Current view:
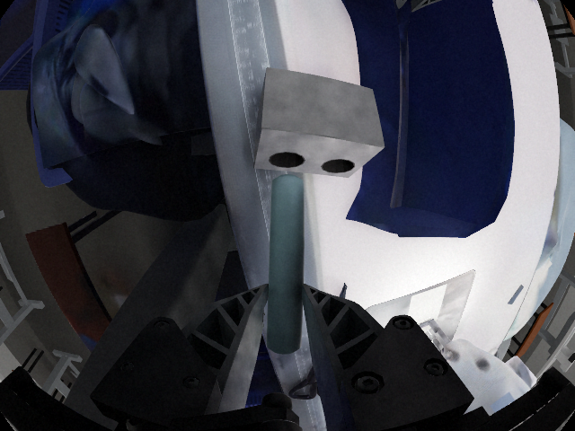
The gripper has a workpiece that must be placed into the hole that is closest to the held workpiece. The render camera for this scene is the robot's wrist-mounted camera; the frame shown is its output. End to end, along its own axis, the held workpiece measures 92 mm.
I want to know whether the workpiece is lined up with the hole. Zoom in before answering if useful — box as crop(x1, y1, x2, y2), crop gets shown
crop(200, 100, 430, 330)
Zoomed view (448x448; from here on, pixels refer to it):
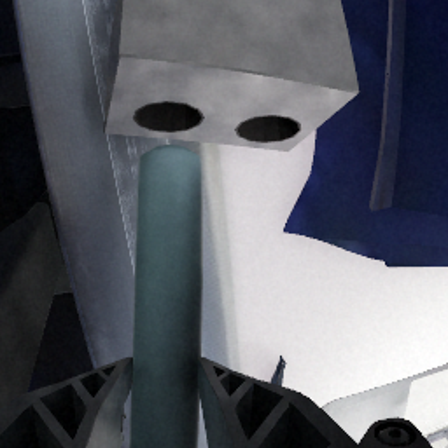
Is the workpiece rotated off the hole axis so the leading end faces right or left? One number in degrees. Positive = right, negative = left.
0.8
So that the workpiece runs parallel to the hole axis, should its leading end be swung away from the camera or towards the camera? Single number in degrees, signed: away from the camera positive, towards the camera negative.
0.2
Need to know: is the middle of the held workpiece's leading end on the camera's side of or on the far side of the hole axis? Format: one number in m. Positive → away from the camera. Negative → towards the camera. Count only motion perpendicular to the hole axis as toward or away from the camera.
-0.0048
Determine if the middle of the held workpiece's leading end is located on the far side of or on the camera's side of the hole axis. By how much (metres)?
camera's side, 0.0048 m
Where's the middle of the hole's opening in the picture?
(168, 118)
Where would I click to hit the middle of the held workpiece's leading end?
(170, 152)
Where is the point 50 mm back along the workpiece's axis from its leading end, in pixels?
(166, 333)
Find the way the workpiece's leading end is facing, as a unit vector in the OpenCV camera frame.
[0.02, -0.97, 0.23]
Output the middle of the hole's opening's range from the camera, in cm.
14.2 cm
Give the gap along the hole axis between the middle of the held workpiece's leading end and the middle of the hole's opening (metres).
0.0132 m
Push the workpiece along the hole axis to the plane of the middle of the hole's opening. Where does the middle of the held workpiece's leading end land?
(171, 110)
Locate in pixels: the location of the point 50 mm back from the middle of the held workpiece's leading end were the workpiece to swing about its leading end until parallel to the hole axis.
(168, 333)
